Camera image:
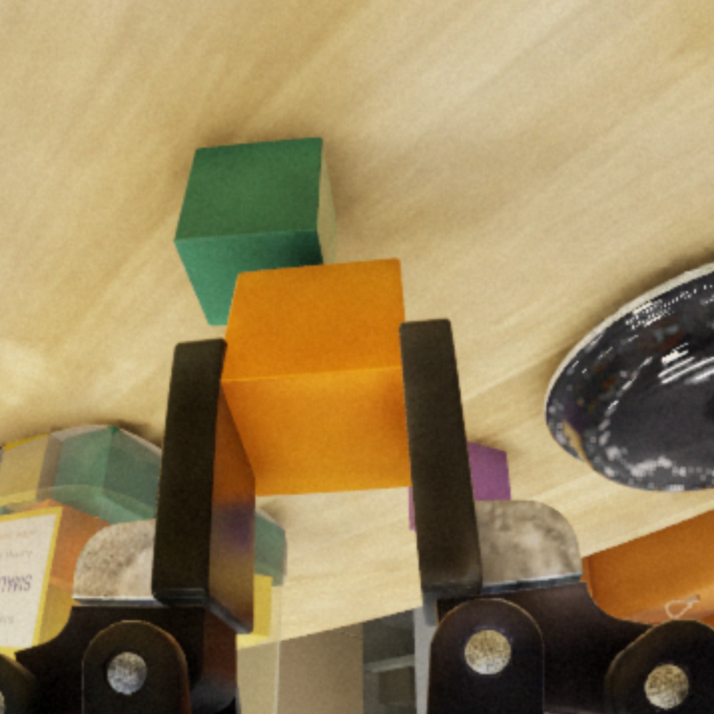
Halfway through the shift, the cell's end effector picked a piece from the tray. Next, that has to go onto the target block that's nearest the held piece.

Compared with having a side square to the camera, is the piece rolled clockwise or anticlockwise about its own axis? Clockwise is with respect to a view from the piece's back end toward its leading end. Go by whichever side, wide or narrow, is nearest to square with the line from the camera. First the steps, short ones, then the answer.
Across its leading end, its midline runs from (253, 332) to (405, 319)
Square to the camera, that would run from (251, 322) to (405, 329)
So it's rolled about 10° anticlockwise
Answer: Anticlockwise

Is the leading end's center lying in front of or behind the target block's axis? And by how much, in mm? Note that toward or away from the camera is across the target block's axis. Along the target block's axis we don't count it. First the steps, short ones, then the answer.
Leading end at (328, 325), target block at (257, 283)
Gap along the axis ≈ 11.1 mm
Pushed straight on, it lands at (330, 275)
Its miss has a component of 13.0 px toward the viewer
Scale that way ≈ 3.53 px/mm
Offset = 13.0 / 3.53 = 3.7 mm
Answer: 3.7 mm in front

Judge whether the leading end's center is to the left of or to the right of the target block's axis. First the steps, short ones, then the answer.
Leading end at (328, 325), target block at (257, 283)
Gap along the axis ≈ 11.1 mm
Pushed straight on, it lands at (330, 275)
Its miss has a component of 72.3 px to the right
Scale that way ≈ 5.52 px/mm
Offset = 72.3 / 5.52 = 13.1 mm
Answer: Right

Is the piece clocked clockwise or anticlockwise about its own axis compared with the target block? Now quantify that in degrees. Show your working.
Across its leading end, its midline runs from (253, 332) to (405, 319)
Matched to the target block, that would run from (253, 331) to (406, 320)
So it's rolled about 1° anticlockwise
Answer: 1 degree anticlockwise

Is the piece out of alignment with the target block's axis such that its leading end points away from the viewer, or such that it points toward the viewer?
Away

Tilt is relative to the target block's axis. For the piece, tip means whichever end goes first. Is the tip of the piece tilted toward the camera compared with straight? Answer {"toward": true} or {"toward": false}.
{"toward": false}

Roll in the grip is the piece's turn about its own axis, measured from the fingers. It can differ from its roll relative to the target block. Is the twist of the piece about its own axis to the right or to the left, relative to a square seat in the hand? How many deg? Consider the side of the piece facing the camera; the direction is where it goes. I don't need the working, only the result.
0 degrees

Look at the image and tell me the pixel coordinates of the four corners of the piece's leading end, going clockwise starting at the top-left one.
(237, 271), (400, 255), (410, 374), (268, 386)

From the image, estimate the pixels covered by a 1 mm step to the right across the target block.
5.4

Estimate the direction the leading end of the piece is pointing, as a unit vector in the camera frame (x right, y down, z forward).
[-0.01, -0.64, 0.77]

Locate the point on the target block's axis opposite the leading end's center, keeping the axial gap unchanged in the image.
(251, 333)

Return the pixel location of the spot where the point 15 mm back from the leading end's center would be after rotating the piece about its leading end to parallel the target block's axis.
(326, 402)
